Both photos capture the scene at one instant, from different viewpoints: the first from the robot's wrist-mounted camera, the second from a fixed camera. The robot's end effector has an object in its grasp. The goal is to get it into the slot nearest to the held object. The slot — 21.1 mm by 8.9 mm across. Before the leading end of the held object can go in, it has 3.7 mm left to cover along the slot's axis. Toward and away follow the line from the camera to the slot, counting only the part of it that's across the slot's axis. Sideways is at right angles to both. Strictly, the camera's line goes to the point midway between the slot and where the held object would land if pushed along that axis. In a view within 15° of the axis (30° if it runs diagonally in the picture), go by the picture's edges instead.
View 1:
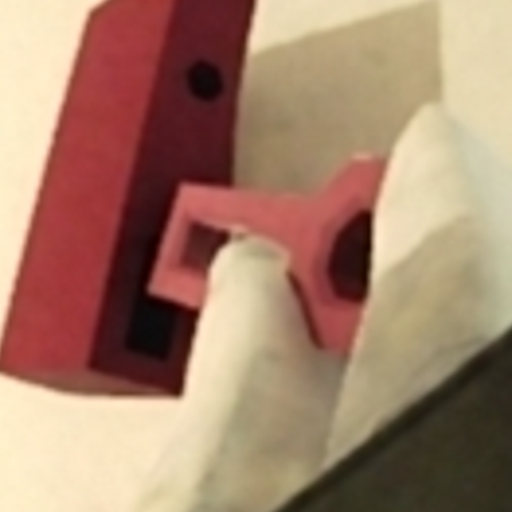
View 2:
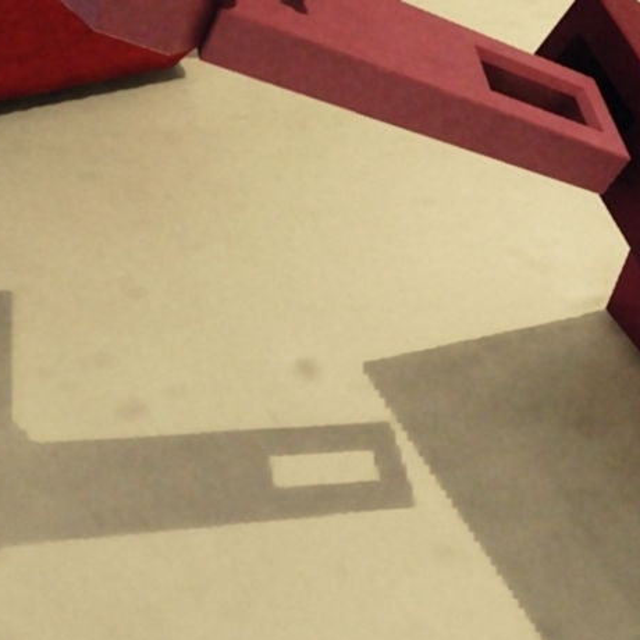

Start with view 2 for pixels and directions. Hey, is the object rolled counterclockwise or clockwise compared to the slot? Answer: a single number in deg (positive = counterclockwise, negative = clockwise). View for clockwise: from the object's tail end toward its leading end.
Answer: 1
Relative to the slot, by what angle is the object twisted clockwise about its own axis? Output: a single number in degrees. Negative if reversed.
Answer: -1
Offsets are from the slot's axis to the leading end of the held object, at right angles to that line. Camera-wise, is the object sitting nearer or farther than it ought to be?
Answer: nearer
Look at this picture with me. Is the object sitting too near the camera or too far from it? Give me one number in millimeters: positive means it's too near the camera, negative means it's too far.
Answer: +8 mm
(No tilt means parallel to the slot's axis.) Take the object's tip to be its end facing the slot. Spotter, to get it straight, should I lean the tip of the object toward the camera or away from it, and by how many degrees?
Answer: Away from the camera, 13°
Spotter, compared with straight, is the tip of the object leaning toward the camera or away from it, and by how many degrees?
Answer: Toward the camera, 13°
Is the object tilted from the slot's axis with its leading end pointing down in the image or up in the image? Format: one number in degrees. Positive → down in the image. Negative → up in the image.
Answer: 4
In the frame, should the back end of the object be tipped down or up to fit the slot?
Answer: down
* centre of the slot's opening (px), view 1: (157, 298)
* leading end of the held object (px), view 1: (182, 243)
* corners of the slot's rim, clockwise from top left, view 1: (148, 234), (190, 249), (167, 362), (123, 348)
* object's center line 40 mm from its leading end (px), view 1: (322, 271)
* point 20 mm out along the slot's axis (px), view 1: (218, 286)
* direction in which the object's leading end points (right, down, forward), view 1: [-0.61, 0.04, 0.79]
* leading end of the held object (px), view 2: (597, 136)
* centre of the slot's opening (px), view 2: (589, 95)
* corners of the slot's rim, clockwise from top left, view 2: (578, 30), (635, 120), (599, 160), (546, 71)
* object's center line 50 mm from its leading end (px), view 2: (305, 27)
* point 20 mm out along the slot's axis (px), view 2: (501, 67)
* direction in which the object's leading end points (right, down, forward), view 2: [0.85, 0.16, 0.51]
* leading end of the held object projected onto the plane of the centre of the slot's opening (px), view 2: (613, 140)
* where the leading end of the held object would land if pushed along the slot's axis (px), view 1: (171, 246)
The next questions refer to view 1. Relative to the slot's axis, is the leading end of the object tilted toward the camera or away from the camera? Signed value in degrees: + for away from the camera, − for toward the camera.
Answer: 3
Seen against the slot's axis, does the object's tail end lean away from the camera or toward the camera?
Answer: toward
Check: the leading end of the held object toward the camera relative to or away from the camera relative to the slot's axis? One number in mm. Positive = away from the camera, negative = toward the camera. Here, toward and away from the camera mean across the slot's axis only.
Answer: 5
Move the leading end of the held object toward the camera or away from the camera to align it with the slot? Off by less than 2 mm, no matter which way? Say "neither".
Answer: toward
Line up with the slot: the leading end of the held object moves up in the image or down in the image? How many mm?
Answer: down, 8 mm
